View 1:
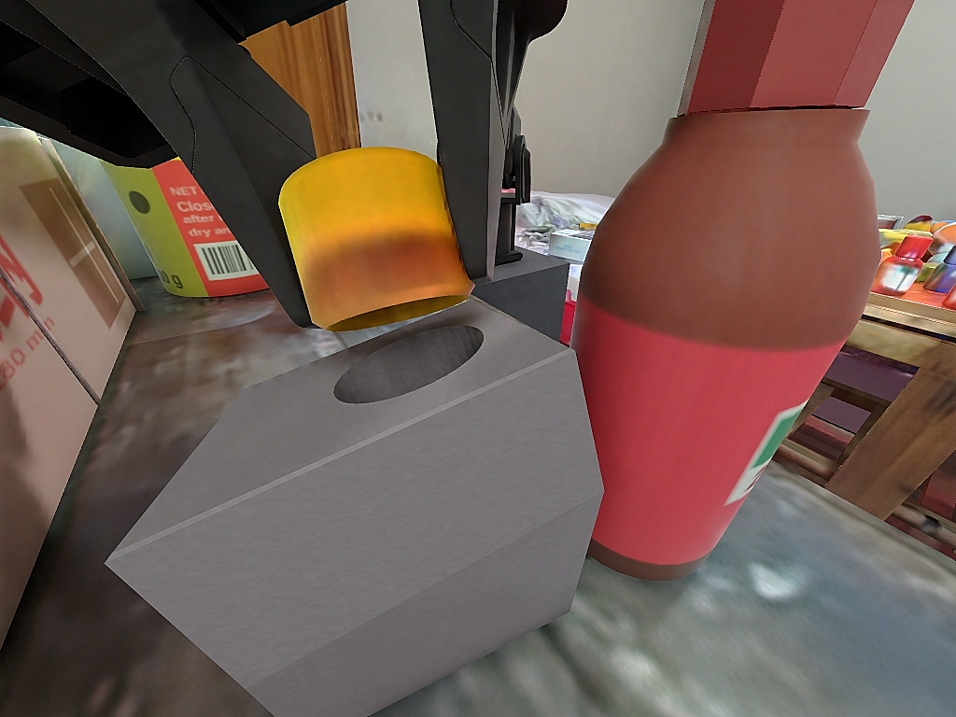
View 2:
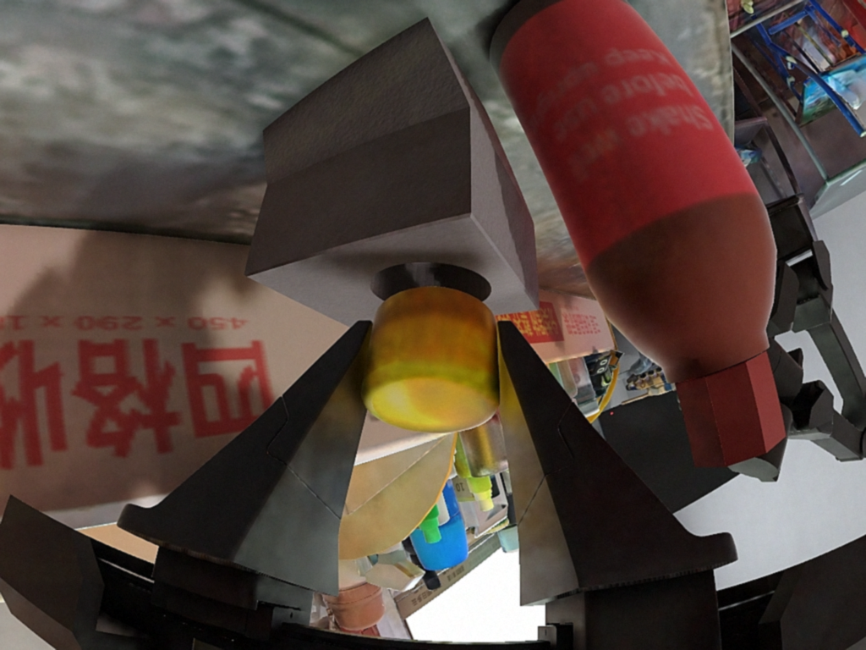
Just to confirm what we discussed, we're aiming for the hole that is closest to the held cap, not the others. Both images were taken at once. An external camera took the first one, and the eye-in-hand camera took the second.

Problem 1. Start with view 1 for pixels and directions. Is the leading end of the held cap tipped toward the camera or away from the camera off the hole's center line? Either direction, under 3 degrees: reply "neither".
toward

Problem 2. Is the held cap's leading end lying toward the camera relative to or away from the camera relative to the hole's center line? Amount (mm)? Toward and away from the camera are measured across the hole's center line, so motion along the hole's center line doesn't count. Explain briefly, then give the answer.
View 1: leading end at (400, 314), hole at (409, 358)
View 2: leading end at (435, 323), hole at (430, 290)
Let g be the gap along the axis, d the offset away from view 1's camera, and s the offset to the right in view 1
s ≈ 1.8 mm
In view 1 it looks 9.4 mm out along the axis: 0.95 g + 0.32 d = 9.4
In view 2 it looks 9.3 mm out along the axis: 0.92 g - 0.35 d - 0.18 s = 9.3
Solving: g = 10.2 mm, d = -0.8 mm
Final answer: toward, 0.8 mm

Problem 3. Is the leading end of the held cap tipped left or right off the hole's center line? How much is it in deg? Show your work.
Leading end at (400, 314)
20 mm back along its center line: (375, 221)
If it were straight, that would be at (360, 217)
The difference has a component of 13.5 px right
At about 5.05 px/mm, that's 13.5 / 5.05 = 2.7 mm
Its rear end leans asin(2.7 / 20) = 8° that way, so its leading end points left
Final answer: left, 8 degrees
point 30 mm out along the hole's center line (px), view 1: (351, 222)
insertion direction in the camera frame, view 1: [0.29, 0.87, 0.39]
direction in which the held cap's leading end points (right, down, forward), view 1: [0.25, 0.97, 0.06]
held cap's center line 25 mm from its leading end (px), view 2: (429, 403)
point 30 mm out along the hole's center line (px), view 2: (425, 394)
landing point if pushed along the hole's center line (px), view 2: (436, 289)
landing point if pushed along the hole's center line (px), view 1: (417, 356)

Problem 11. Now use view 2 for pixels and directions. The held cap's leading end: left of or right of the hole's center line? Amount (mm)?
right, 1.9 mm

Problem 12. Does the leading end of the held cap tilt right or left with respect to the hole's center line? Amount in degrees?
right, 1 degree
